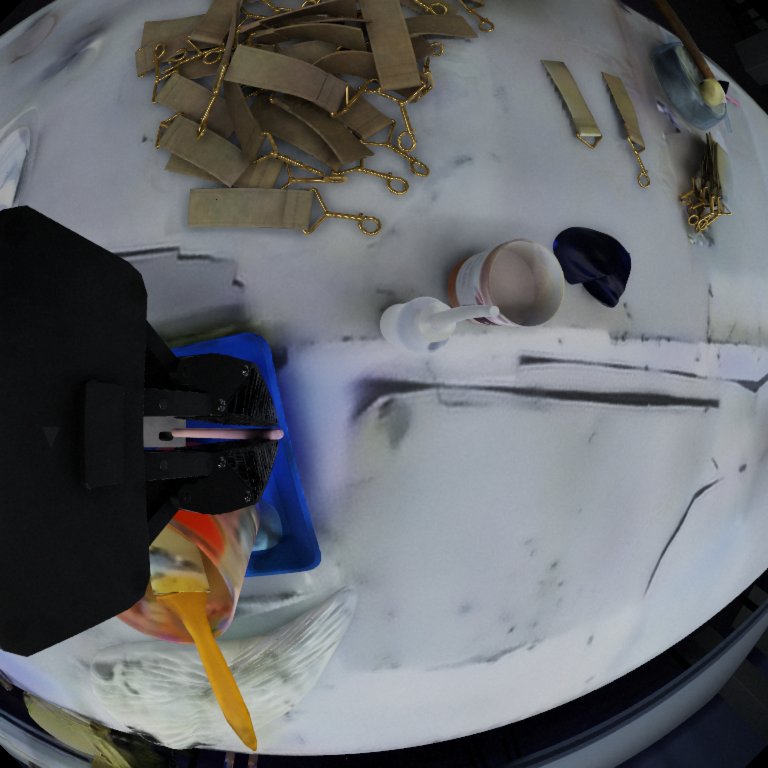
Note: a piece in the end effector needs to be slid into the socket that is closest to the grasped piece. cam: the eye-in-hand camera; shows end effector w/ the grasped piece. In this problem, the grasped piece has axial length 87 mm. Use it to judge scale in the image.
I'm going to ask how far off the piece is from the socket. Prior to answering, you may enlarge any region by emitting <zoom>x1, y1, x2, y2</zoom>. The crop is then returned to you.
<zoom>140, 380, 240, 480</zoom>
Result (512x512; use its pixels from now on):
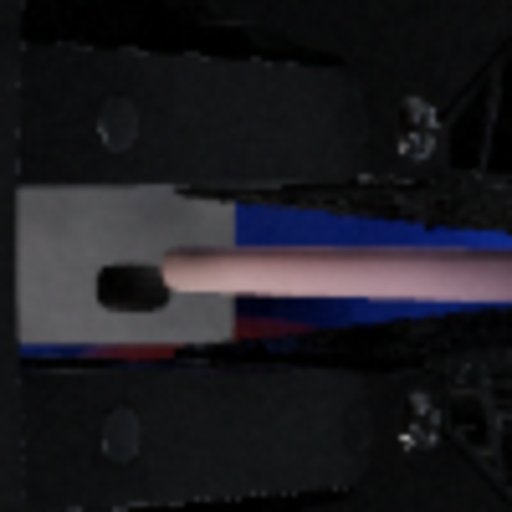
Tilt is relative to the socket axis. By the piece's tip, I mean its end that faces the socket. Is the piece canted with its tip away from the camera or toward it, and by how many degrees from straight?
Tip toward the camera, 3°
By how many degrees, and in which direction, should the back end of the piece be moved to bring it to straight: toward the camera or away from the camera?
3°, toward the camera
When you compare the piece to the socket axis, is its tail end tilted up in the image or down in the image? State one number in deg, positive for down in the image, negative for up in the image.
-2
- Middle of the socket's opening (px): [133, 288]
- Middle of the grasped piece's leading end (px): [189, 268]
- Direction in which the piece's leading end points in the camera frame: [-0.94, 0.07, 0.34]
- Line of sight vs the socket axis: 32 degrees
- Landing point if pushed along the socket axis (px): [132, 263]
